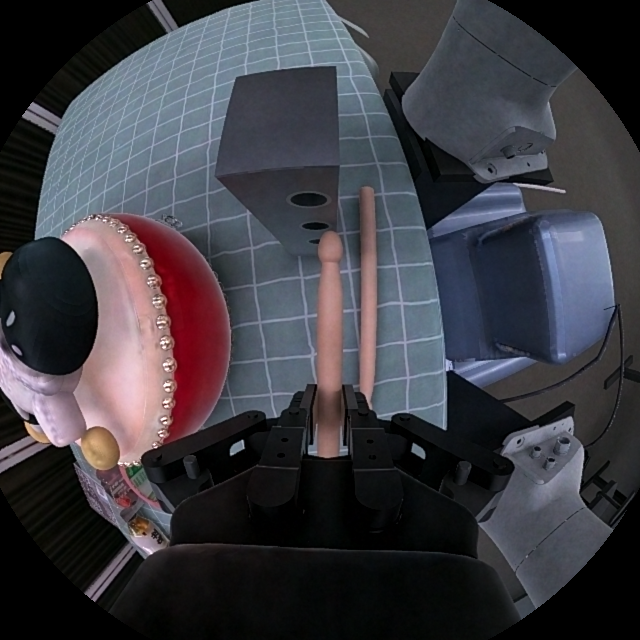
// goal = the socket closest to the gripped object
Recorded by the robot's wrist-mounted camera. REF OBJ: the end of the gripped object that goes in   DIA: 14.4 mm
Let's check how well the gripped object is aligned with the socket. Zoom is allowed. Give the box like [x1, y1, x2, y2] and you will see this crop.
[260, 200, 390, 330]
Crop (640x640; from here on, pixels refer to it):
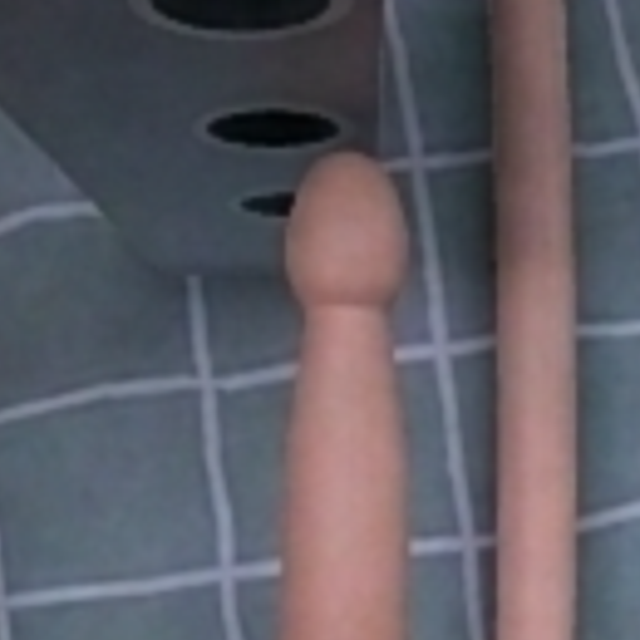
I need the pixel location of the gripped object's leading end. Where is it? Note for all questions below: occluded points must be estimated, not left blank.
[347, 153]
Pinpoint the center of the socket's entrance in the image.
[273, 129]
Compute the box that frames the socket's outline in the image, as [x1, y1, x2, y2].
[207, 110, 339, 147]
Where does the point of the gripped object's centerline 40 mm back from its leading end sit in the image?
[346, 495]
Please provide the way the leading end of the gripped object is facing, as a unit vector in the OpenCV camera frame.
[0.00, -0.99, -0.12]
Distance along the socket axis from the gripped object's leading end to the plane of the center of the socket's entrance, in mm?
4 mm
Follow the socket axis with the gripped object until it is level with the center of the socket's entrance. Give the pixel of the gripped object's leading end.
[347, 124]
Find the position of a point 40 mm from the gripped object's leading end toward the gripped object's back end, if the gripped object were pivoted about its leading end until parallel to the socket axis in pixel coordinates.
[345, 496]
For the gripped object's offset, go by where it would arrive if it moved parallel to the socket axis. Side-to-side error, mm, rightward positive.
9 mm
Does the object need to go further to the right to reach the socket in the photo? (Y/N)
N
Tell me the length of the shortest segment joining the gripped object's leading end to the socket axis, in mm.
9 mm
